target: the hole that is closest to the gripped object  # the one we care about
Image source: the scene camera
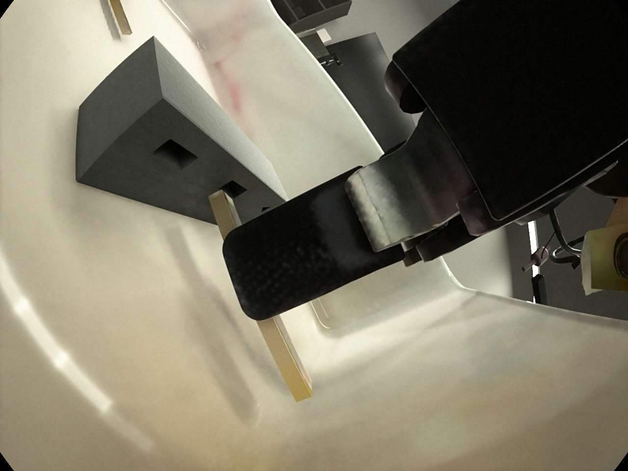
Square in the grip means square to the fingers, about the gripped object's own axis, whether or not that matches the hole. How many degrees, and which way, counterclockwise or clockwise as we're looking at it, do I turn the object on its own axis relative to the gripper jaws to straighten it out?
12 degrees counterclockwise

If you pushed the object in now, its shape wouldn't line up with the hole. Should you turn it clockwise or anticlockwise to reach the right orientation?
Turn it anticlockwise.

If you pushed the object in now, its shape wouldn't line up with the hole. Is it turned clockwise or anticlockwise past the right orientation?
It's turned clockwise past it.

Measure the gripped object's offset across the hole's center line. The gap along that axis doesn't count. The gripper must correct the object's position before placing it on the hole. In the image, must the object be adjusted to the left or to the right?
To the right

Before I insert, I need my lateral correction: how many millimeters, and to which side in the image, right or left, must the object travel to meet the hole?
4.2 mm, right

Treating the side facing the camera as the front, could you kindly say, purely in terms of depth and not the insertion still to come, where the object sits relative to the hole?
In front of it
